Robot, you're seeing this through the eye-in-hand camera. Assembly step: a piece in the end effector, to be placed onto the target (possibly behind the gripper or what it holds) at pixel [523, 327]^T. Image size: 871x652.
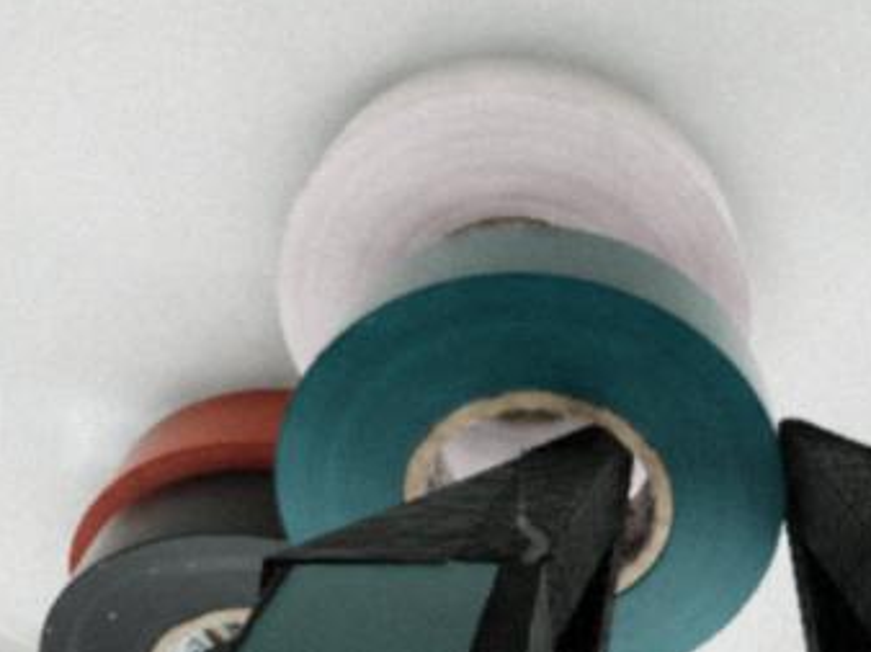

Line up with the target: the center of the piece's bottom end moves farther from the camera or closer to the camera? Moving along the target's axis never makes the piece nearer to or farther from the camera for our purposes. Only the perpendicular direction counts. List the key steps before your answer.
Leading end at (549, 443), target at (523, 327)
Gap along the axis ≈ 20.4 mm
Pushed straight on, it lands at (556, 379)
Its miss has a component of 46.8 px farther from the camera
Scale that way ≈ 5.26 px/mm
Offset = 46.8 / 5.26 = 8.9 mm
So: Closer
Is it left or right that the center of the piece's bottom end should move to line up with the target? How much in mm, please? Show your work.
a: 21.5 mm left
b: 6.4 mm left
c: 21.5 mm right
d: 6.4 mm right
Leading end at (549, 443), target at (523, 327)
Gap along the axis ≈ 20.4 mm
Pushed straight on, it lands at (556, 379)
Its miss has a component of 39.4 px right
Scale that way ≈ 6.12 px/mm
Offset = 39.4 / 6.12 = 6.4 mm
So: b
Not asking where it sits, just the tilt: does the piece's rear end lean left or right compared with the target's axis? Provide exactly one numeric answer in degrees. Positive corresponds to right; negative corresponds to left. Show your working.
Leading end at (549, 443)
10 mm back along its center line: (545, 476)
If it were straight, that would be at (546, 479)
The difference has a component of 1.2 px left
At about 6.91 px/mm, that's 1.2 / 6.91 = 0.2 mm
Its rear end leans asin(0.2 / 10) = 1° that way, so its leading end points right
So: -1
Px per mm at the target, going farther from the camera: 5.4
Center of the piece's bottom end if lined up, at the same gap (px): (513, 388)
